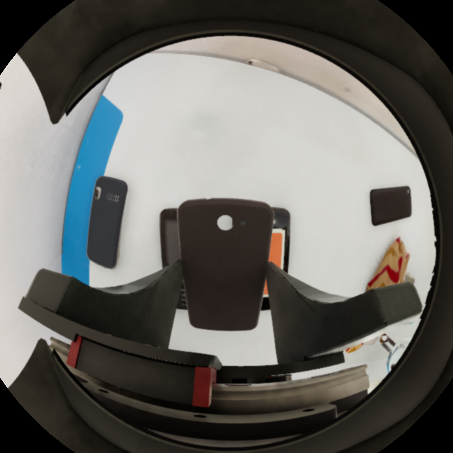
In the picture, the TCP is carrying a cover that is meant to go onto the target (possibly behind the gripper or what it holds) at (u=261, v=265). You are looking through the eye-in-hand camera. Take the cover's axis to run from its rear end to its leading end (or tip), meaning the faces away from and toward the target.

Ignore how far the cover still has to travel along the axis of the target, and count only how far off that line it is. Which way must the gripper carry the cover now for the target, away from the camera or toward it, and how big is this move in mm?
Away from the camera, 20.7 mm.
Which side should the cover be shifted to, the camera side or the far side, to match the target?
The far side, 20.7 mm.
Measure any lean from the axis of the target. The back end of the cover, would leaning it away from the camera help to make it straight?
No
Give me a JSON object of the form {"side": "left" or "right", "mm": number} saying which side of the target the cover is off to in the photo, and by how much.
{"side": "left", "mm": 37.8}
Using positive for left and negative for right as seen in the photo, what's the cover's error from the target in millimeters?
+37.8 mm
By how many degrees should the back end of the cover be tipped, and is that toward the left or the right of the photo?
4.0°, toward the right.
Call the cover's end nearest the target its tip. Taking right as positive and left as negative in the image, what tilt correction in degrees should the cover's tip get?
-4.0°
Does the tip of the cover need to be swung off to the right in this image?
No.
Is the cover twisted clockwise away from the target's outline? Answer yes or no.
Yes
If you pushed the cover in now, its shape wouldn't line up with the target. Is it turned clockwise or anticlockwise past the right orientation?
It's turned clockwise past it.
